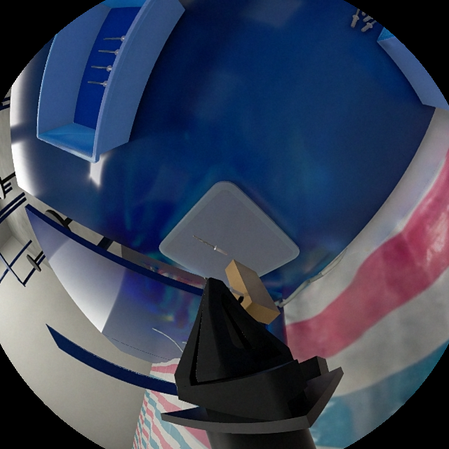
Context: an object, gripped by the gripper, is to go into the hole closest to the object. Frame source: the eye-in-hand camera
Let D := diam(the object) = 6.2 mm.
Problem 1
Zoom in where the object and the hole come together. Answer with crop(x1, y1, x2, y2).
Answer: crop(180, 240, 280, 340)
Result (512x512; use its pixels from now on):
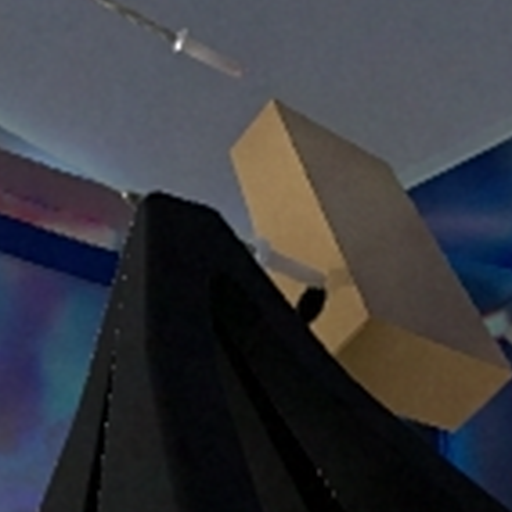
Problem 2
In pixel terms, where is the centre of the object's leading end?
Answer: [322, 281]
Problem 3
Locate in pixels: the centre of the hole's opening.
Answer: [310, 303]
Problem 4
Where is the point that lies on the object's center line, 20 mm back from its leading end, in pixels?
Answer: [246, 249]
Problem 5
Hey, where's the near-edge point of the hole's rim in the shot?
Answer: [321, 308]
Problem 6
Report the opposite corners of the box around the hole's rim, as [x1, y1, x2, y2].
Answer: [297, 285, 324, 321]
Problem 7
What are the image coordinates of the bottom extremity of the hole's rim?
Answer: [302, 321]
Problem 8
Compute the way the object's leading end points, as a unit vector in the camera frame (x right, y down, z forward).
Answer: [0.69, 0.52, 0.50]
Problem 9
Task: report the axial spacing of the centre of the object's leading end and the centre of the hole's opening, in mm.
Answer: 2.0 mm
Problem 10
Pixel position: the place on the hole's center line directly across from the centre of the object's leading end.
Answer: [302, 300]
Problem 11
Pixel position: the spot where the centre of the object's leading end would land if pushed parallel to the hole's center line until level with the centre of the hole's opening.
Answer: [331, 285]
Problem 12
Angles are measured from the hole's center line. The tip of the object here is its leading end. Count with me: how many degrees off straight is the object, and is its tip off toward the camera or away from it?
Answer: 13 degrees, away from the camera.
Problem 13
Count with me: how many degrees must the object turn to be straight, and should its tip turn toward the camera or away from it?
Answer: 13 degrees, toward the camera.
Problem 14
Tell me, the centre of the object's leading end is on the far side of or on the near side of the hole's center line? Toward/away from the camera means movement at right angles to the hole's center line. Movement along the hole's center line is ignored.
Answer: near side
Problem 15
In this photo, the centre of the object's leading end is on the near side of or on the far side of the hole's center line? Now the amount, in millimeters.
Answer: near side, 3.4 mm
